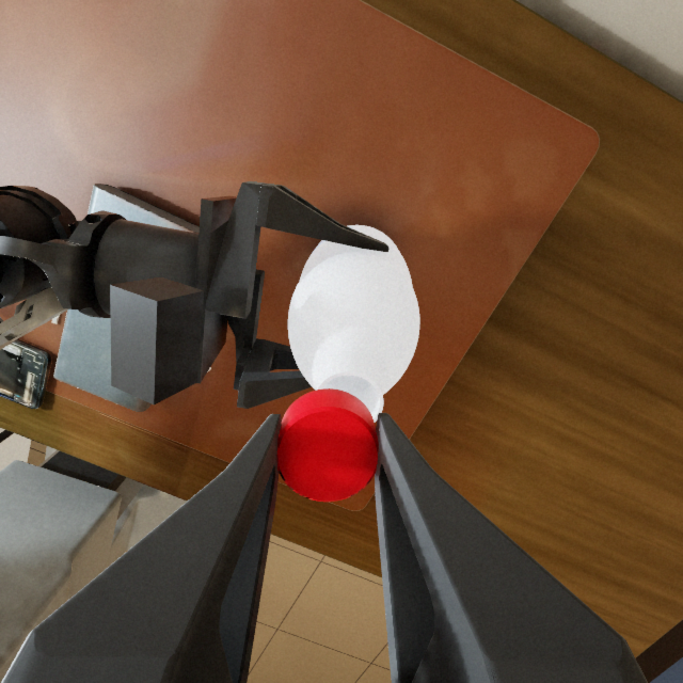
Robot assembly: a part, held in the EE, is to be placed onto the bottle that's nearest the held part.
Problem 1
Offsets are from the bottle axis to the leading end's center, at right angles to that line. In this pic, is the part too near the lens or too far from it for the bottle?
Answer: Too far
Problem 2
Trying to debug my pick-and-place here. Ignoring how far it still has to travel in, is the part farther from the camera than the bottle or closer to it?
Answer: Farther
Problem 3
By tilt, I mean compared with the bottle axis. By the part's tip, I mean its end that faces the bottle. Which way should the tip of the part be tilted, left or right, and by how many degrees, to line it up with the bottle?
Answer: Right, 3.8 degrees
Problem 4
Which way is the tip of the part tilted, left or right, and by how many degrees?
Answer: Left, 3.8 degrees
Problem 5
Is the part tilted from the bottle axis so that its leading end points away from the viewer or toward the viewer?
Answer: away
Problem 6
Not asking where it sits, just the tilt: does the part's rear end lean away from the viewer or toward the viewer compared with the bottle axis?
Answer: toward
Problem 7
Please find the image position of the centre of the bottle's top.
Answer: (348, 403)
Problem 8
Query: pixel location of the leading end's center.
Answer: (327, 433)
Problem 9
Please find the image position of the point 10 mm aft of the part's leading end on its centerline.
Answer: (327, 448)
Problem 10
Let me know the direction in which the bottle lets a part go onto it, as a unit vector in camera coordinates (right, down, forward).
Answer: [0.05, -0.36, 0.93]
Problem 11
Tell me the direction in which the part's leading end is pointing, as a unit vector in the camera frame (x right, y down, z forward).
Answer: [-0.03, -0.23, 0.97]
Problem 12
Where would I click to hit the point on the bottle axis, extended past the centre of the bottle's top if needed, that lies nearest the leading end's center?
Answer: (347, 424)
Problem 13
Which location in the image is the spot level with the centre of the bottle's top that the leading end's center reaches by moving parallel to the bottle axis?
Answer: (331, 411)
